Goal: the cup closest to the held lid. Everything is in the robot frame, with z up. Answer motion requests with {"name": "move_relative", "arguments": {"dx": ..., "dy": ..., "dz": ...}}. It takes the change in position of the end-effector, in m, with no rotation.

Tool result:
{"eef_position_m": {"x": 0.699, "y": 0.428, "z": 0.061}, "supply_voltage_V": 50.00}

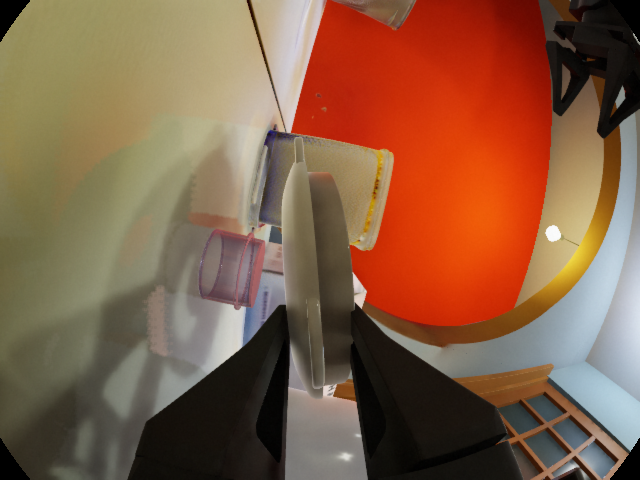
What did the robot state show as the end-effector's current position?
{"x": 0.699, "y": 0.428, "z": 0.061}
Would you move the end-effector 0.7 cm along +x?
{"name": "move_relative", "arguments": {"dx": 0.007, "dy": 0.000, "dz": 0.000}}
